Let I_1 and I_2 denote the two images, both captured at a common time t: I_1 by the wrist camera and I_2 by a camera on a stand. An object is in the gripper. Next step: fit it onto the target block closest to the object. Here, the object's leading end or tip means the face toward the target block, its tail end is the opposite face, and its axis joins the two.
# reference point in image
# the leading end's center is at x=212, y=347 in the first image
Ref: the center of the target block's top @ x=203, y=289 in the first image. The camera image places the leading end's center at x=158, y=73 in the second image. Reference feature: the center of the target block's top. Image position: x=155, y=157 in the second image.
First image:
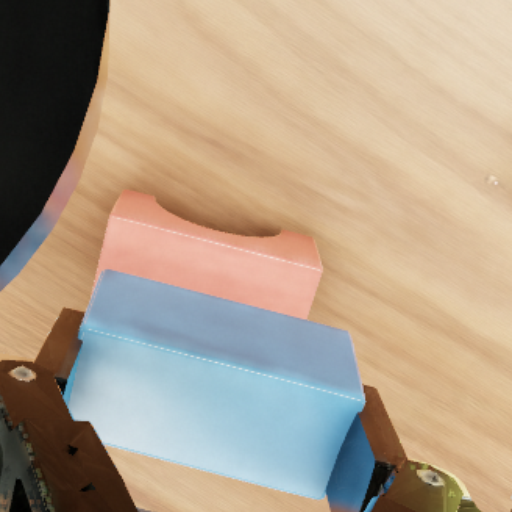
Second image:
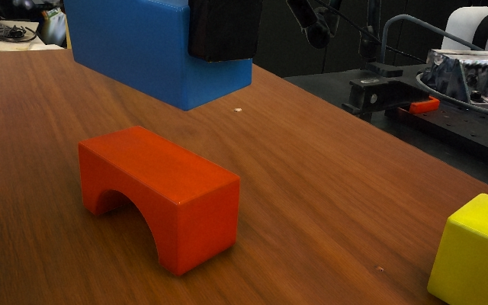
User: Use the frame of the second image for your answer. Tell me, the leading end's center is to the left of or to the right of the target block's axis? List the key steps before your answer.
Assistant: Leading end at x=158, y=73, target block at x=155, y=157
Gap along the axis ≈ 33.1 mm
Pushed straight on, it lands at x=157, y=162
Its miss has a component of 2.2 px to the right
Scale that way ≈ 2.8 px/mm
Offset = 2.2 / 2.8 = 0.8 mm
Answer: Right

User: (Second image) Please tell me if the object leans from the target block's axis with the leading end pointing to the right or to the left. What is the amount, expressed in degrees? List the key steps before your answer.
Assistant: Leading end at x=158, y=73
20 mm back along its center line: x=152, y=12
If it were straight, that would be at x=158, y=11
The difference has a component of 6.1 px to the left
At about 3.27 px/mm, that's 6.1 / 3.27 = 1.9 mm
Its tail end leans asin(1.9 / 20) = 5° that way, so its leading end points to the right
Answer: 5° right

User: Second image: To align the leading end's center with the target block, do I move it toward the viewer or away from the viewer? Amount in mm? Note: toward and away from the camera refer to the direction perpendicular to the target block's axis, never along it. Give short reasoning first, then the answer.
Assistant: The second image: leading end at x=158, y=73, target block at x=155, y=157
The first image: leading end at x=212, y=347, target block at x=203, y=289
Let g be the gap along the axis, d the offset away from the second image's camera, and s the offset to the right in the second image
s ≈ 0.8 mm
In the second image it looks 28.0 mm out along the axis: 0.9 g + 0.44 d = 28.0
In the first image it looks 13.6 mm out along the axis: 0.34 g - 0.7 d - 0.63 s = 13.6
Solving: g = 33.1 mm, d = -4.1 mm
Answer: 4.1 mm away

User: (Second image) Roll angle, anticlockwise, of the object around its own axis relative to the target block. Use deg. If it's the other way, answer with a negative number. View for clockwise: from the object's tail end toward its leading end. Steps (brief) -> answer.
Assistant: Across its leading end, its midline runs from x=122, y=85 to x=190, y=62
Matched to the target block, that would run from x=122, y=85 to x=189, y=62
So it's rolled about 1° clockwise
Answer: -1

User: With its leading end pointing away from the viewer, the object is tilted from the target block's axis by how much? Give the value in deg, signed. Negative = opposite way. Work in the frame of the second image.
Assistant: 5

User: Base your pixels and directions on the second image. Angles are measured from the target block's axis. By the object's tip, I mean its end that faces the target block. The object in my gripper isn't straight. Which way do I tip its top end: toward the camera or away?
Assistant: Away from the camera.
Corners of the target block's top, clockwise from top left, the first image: x=109, y=213, x=324, y=267, x=294, y=363, x=87, y=311
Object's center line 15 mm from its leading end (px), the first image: x=209, y=382
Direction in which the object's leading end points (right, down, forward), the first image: [0.11, -0.42, 0.90]
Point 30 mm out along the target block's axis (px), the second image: x=155, y=78
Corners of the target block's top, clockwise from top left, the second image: x=75, y=141, x=138, y=124, x=242, y=175, x=179, y=204
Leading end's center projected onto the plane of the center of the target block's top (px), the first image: x=214, y=298

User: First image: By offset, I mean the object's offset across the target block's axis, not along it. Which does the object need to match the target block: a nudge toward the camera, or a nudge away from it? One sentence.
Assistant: It needs a nudge toward the camera.

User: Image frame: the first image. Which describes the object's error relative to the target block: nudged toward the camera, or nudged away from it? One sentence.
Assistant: It's nudged away from the camera.
